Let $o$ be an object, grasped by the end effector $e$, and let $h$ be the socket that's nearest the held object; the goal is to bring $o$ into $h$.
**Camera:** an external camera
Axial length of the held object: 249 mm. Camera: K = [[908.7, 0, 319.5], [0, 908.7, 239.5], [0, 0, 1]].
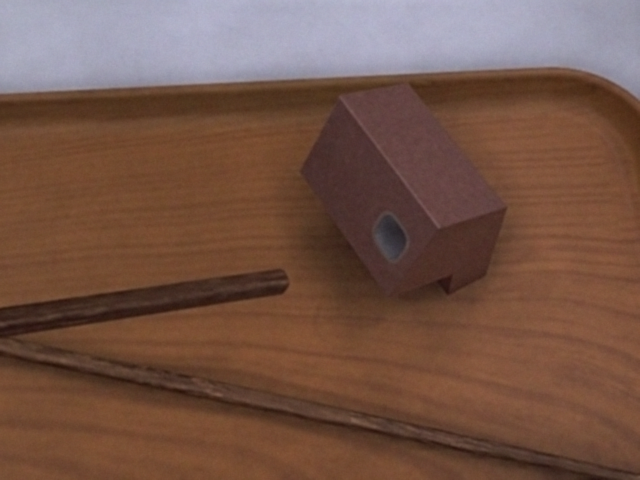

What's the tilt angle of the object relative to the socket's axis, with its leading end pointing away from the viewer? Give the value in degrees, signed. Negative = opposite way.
-1.3
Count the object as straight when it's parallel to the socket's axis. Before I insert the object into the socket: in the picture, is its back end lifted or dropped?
Lifted
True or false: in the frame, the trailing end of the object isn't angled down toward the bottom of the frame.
True
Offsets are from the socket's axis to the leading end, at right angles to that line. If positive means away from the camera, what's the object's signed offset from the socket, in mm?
+5.4 mm
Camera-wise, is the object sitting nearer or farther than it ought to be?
farther
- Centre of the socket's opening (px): (390, 237)
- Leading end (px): (283, 281)
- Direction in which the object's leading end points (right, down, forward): [0.82, -0.10, 0.57]
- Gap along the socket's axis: 35.1 mm
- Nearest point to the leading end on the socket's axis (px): (291, 268)
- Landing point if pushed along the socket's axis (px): (381, 249)
